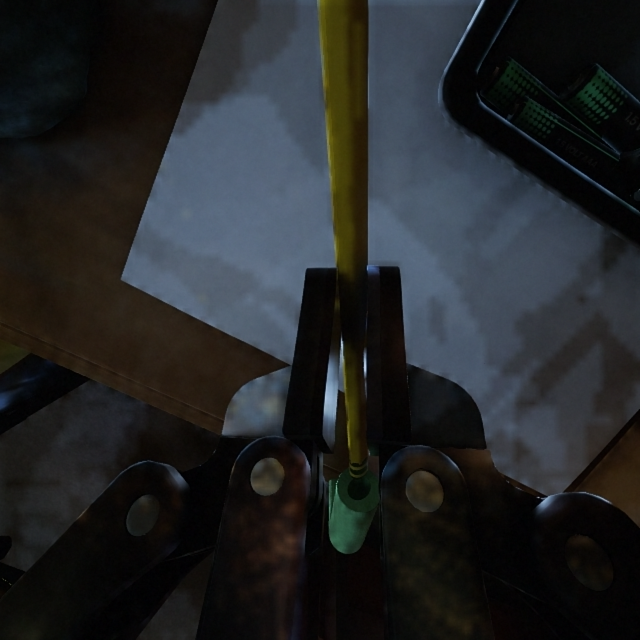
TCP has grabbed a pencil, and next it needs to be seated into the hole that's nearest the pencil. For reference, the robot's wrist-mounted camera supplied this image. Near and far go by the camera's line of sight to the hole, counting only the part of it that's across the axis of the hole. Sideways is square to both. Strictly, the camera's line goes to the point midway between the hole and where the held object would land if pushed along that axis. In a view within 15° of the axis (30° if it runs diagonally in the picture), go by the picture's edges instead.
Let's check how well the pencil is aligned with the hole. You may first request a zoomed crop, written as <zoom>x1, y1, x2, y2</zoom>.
<zoom>330, 420, 430, 520</zoom>
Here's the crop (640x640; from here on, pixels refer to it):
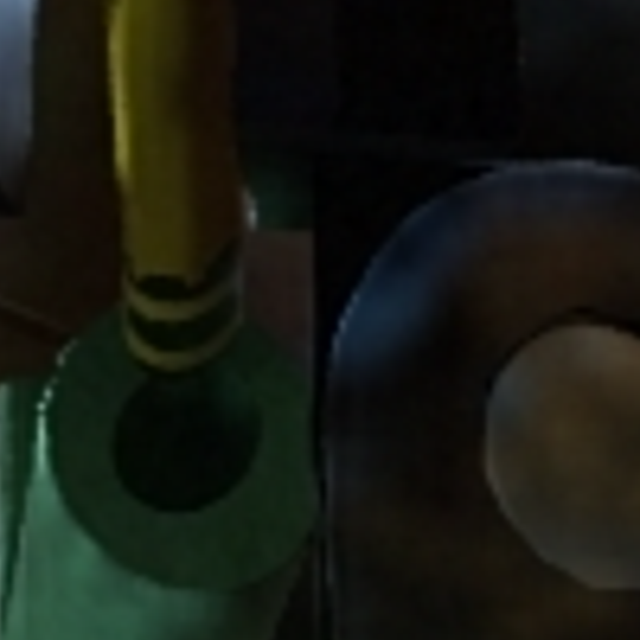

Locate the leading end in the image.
(189, 336)

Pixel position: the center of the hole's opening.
(186, 435)

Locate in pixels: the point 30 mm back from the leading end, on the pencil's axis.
(181, 88)

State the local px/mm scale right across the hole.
15.9

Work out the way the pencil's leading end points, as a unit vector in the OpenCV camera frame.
[0.09, 0.78, 0.62]

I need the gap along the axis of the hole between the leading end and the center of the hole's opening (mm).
2.1 mm

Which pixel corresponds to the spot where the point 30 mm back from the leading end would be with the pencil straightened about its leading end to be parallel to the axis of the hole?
(255, 92)

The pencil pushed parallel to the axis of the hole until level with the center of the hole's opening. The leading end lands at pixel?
(185, 351)

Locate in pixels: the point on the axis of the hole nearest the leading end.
(190, 421)

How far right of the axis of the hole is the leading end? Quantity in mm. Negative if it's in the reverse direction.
-1.5

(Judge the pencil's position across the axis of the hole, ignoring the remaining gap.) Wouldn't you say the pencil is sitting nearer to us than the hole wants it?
No

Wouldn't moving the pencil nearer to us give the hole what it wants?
Yes

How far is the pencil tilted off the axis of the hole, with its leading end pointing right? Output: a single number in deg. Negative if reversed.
8

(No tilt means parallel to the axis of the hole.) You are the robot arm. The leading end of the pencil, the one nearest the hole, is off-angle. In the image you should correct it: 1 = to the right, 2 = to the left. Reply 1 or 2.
2
